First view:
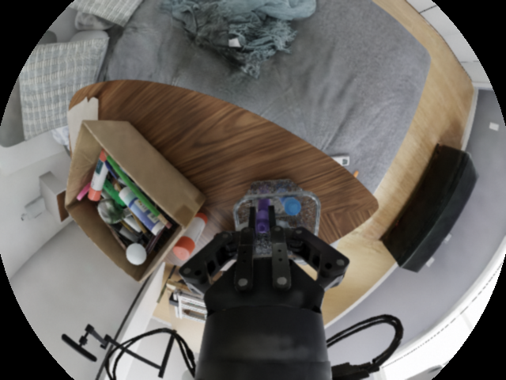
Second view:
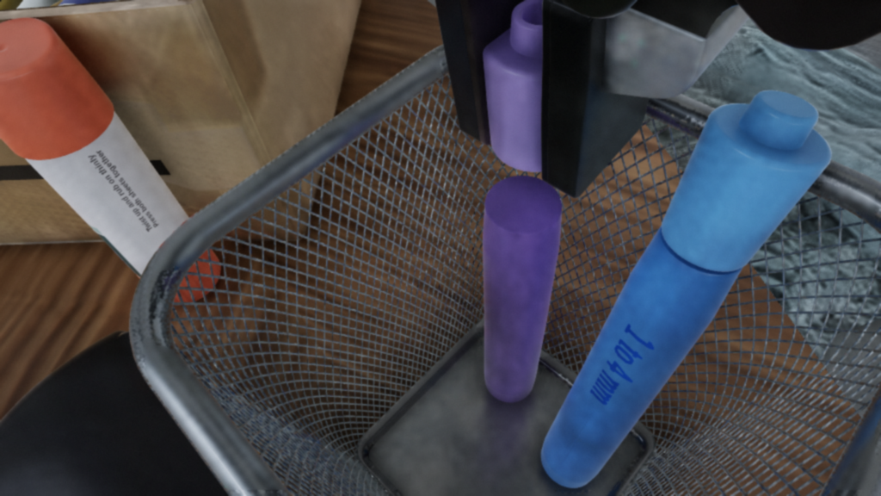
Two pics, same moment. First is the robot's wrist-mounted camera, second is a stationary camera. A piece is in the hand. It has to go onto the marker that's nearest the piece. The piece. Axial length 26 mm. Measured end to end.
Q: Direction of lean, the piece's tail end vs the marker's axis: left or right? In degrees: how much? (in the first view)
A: left, 1 degree

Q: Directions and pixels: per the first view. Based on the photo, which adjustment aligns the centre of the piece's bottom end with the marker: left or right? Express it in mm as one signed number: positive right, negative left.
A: 1.8

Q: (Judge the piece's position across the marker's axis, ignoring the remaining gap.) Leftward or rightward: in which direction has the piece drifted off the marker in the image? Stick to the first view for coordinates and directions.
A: Leftward

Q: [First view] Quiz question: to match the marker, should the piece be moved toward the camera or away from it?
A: Away from it

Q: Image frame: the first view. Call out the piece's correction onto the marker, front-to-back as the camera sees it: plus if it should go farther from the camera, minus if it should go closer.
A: +3.7 mm
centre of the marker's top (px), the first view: (263, 213)
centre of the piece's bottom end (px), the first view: (262, 216)
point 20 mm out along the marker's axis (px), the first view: (264, 221)
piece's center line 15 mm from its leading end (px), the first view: (262, 222)
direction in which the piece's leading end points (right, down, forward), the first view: [0.06, -0.36, 0.93]
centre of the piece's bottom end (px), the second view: (533, 143)
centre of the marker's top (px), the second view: (523, 203)
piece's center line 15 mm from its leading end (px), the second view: (538, 75)
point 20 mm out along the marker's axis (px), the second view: (531, 128)
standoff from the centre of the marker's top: 12.7 mm
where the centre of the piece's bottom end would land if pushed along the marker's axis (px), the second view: (528, 188)
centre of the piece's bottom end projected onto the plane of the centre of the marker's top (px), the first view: (262, 211)

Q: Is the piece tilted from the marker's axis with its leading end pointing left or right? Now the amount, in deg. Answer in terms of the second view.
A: right, 1 degree
